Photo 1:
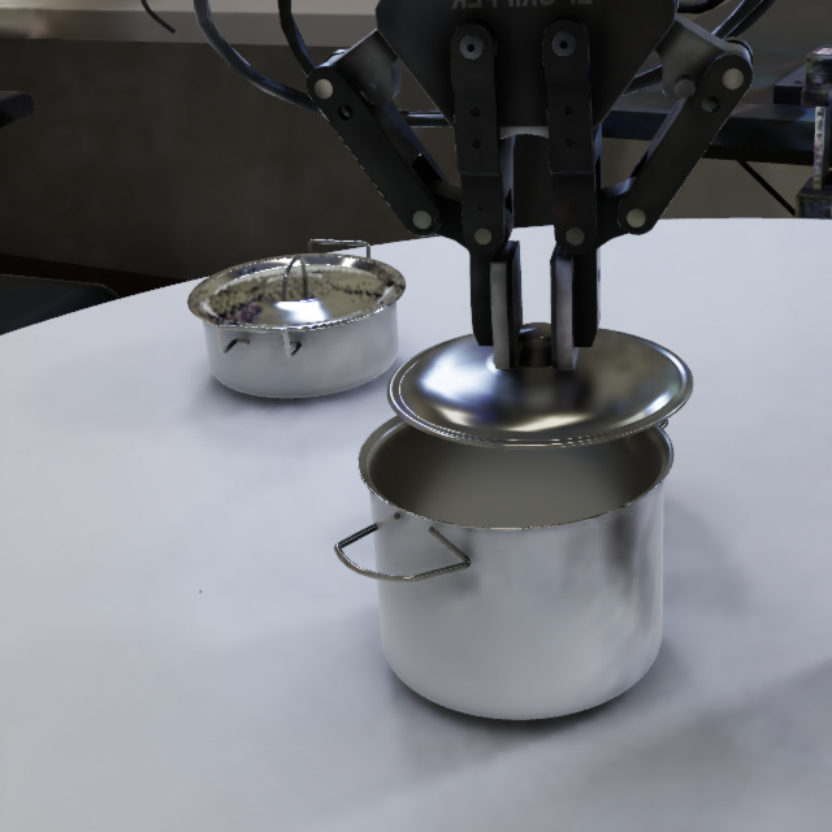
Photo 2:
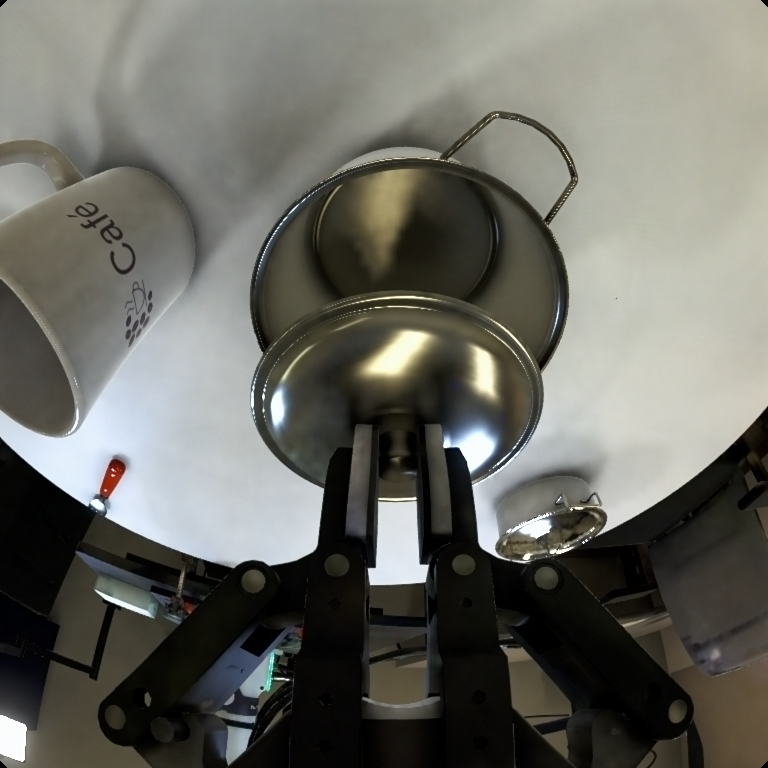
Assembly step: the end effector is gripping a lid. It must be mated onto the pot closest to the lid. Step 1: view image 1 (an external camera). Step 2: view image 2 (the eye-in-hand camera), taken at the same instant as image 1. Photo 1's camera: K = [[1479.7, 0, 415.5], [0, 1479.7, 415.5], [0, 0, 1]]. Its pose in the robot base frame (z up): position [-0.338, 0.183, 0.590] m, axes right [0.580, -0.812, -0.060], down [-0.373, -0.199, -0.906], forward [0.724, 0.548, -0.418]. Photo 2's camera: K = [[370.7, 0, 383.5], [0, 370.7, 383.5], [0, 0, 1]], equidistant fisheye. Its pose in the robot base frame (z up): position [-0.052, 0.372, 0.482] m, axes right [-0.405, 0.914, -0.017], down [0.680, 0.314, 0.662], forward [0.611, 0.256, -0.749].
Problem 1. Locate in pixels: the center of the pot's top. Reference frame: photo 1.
[514, 451]

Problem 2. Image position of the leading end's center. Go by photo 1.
[538, 383]

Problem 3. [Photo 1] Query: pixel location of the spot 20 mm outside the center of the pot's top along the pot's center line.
[512, 391]

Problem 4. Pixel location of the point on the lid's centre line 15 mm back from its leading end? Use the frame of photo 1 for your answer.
[537, 339]

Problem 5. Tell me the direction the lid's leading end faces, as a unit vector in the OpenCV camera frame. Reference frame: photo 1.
[0.07, 0.91, 0.41]

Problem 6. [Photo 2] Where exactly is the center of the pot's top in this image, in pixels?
[411, 326]

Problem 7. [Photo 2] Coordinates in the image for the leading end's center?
[397, 424]

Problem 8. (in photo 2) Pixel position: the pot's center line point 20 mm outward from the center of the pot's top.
[415, 370]

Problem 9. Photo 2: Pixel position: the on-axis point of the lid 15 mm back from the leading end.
[398, 461]

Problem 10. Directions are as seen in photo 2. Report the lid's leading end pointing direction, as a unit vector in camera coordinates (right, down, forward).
[0.01, -0.66, 0.75]

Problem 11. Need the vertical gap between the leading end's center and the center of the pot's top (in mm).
8.4 mm

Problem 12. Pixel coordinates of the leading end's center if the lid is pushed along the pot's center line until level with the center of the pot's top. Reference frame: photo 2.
[397, 406]

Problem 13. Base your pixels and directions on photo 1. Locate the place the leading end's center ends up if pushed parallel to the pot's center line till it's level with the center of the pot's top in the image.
[539, 407]

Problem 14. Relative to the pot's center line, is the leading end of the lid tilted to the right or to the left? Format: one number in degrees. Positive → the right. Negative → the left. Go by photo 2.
-1

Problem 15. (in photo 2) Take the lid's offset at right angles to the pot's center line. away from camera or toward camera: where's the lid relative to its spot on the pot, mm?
away from camera, 32.3 mm

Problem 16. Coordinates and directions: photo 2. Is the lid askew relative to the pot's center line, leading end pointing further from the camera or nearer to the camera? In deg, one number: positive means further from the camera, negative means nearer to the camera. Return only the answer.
0

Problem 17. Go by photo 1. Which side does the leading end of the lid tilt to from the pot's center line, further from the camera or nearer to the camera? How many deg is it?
0°
